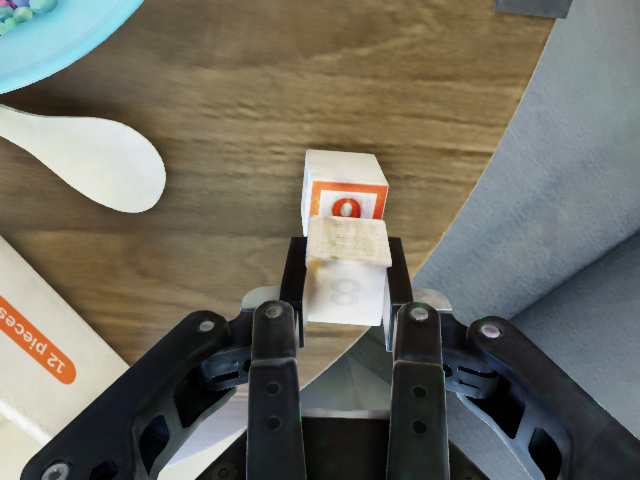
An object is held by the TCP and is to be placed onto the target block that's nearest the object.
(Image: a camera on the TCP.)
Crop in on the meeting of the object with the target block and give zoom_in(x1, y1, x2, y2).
zoom_in(260, 130, 450, 320)
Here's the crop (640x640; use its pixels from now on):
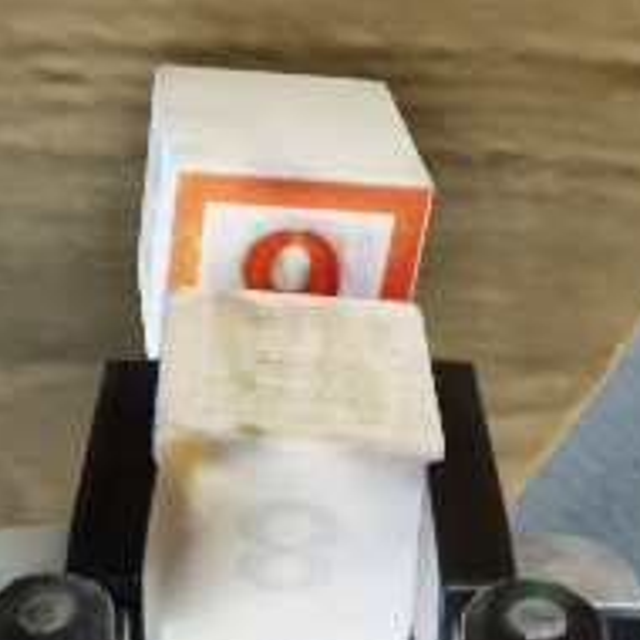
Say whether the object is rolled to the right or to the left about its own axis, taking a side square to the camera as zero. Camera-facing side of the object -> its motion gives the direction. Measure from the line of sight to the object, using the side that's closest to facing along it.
right
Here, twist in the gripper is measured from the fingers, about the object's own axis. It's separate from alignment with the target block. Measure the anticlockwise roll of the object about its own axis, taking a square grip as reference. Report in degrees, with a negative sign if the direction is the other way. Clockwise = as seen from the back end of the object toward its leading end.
-5
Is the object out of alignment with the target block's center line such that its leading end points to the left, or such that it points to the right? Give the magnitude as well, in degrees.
right, 6°
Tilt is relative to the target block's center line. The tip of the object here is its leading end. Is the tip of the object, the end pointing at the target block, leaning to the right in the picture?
Yes
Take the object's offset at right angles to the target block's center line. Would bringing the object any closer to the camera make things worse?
No
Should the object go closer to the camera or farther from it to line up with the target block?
Closer
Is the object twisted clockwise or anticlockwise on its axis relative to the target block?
anticlockwise
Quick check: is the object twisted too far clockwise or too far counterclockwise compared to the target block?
counterclockwise
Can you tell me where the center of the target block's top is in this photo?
(288, 292)
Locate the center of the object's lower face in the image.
(282, 394)
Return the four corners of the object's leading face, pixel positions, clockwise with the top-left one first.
(168, 279), (421, 299), (386, 500), (154, 482)
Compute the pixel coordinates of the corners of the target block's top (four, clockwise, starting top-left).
(172, 166), (438, 183), (393, 405), (149, 394)
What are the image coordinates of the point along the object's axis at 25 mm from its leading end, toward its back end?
(284, 530)
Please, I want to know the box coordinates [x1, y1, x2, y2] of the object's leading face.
[154, 279, 421, 500]
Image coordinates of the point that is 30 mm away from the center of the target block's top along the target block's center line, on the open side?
(324, 441)
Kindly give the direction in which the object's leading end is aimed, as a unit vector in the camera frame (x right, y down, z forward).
[0.03, -0.55, 0.83]
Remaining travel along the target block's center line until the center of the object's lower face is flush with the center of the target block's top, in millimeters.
3.3 mm
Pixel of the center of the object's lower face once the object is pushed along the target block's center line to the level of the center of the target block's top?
(279, 379)
